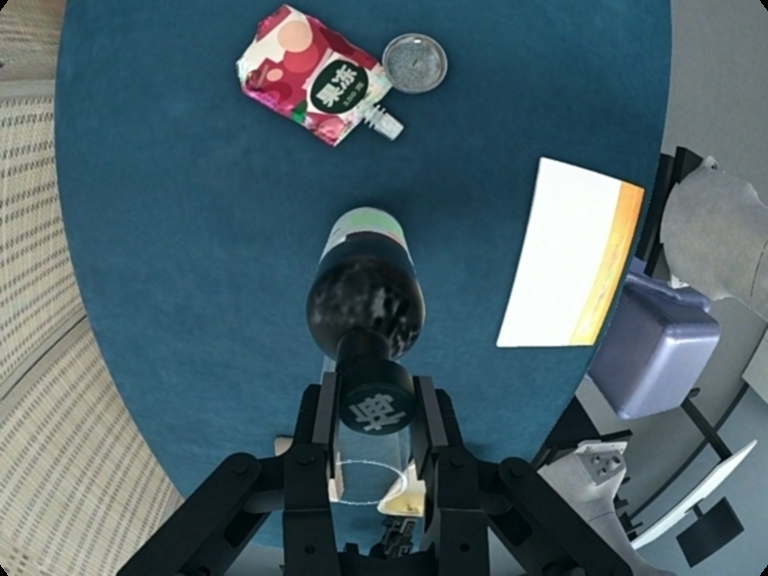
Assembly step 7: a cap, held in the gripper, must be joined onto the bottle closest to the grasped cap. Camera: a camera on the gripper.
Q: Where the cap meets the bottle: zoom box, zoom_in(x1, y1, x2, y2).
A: zoom_in(310, 300, 470, 460)
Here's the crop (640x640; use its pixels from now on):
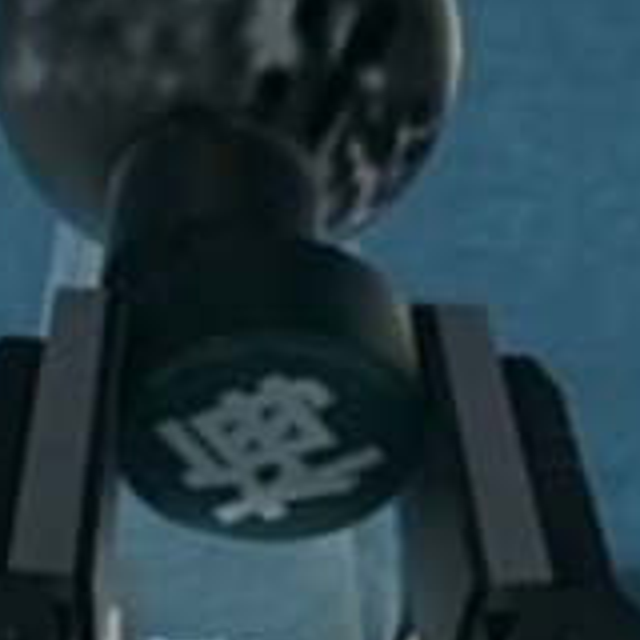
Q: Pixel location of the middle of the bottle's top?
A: (214, 303)
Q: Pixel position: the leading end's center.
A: (265, 346)
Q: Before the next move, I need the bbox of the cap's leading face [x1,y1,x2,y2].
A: [119, 232, 411, 445]
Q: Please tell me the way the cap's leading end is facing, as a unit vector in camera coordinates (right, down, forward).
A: [-0.04, -0.43, 0.90]
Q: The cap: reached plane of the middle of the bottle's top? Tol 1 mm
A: no
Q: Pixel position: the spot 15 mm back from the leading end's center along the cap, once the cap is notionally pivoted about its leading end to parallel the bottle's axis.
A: (268, 456)
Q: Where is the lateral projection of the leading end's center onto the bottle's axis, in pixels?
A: (213, 336)
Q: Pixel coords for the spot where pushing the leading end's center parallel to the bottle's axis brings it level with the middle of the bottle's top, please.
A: (264, 314)
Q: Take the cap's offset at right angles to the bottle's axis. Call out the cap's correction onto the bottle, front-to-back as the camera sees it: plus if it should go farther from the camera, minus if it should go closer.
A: -1 mm
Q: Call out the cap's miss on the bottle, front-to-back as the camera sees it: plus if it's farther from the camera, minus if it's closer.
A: +1 mm
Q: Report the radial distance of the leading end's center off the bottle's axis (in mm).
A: 5 mm
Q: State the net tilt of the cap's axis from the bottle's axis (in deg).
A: 2°
